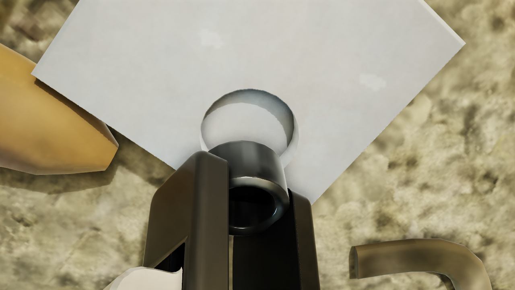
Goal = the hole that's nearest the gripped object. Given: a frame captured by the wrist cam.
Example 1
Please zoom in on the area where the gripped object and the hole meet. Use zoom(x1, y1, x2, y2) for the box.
zoom(120, 30, 380, 290)
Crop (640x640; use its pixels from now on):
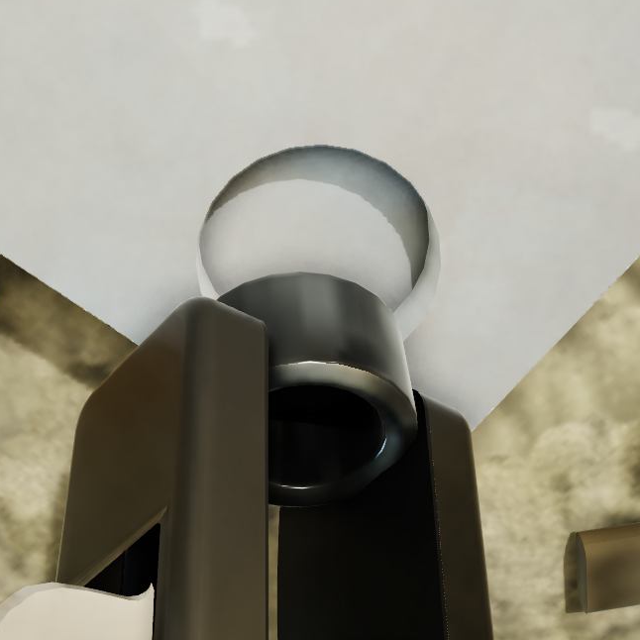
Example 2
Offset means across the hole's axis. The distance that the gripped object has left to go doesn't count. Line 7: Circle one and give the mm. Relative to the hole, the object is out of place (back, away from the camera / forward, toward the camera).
Back, away from the camera, 5.7 mm
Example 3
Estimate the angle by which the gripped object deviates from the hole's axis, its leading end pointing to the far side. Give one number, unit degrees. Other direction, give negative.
-20
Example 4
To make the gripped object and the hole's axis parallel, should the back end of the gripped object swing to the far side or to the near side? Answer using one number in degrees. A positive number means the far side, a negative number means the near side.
-20
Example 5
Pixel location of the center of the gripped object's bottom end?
(296, 346)
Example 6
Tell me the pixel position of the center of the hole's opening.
(320, 263)
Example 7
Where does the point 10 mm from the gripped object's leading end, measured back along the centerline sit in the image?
(305, 428)
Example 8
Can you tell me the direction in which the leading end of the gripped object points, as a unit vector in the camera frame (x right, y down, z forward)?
[-0.10, -0.68, 0.73]
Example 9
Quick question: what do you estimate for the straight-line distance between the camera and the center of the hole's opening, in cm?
10.9 cm
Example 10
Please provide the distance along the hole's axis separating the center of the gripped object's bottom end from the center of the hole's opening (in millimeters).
5.5 mm
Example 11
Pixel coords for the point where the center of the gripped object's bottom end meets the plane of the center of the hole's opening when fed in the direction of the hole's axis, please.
(293, 321)
